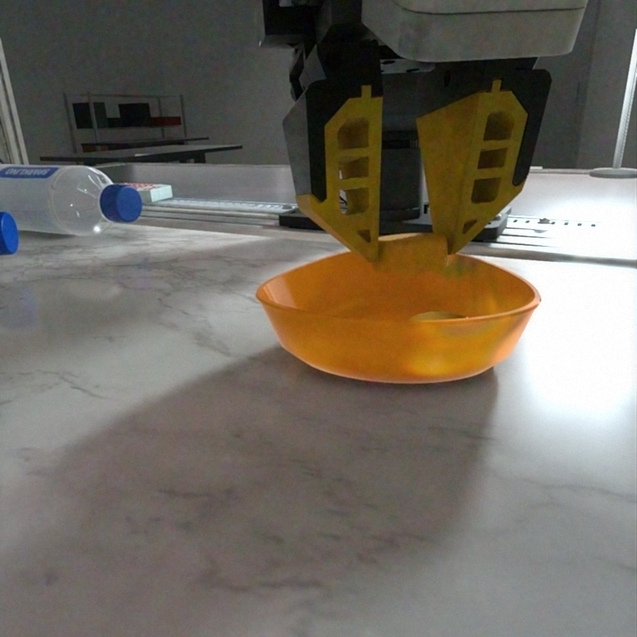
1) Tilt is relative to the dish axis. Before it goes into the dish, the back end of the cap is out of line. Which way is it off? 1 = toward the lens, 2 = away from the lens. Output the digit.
2

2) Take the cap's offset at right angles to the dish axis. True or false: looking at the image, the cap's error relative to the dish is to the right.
True

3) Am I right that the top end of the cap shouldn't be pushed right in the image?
No

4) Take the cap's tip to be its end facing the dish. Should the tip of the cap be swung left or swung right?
It should be swung left.

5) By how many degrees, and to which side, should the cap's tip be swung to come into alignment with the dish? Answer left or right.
4 degrees, left

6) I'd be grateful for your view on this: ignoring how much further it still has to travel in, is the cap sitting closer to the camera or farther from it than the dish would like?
closer
